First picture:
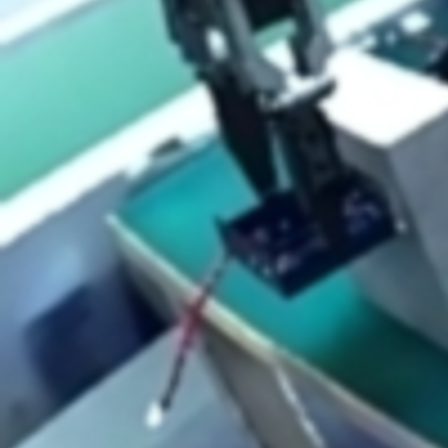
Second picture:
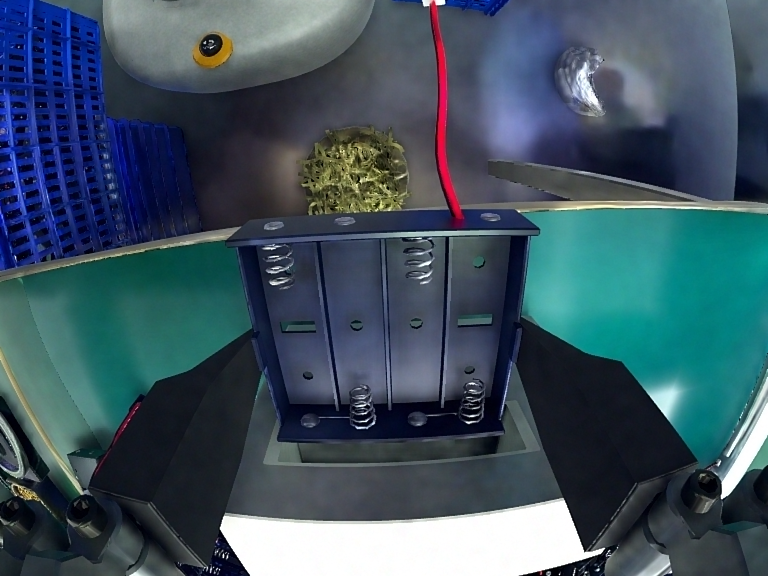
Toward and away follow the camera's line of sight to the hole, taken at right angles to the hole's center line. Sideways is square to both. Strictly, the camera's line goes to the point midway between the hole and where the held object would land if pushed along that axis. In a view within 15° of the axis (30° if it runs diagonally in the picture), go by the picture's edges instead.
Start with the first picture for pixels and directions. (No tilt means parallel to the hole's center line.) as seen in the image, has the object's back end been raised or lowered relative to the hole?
it's been raised.

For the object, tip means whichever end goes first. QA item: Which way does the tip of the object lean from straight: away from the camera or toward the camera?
The tip leans 2° away from the camera.

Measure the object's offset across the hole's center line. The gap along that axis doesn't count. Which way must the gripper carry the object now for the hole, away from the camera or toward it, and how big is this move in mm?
Away from the camera, 1.9 mm.

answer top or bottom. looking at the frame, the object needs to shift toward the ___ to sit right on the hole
top
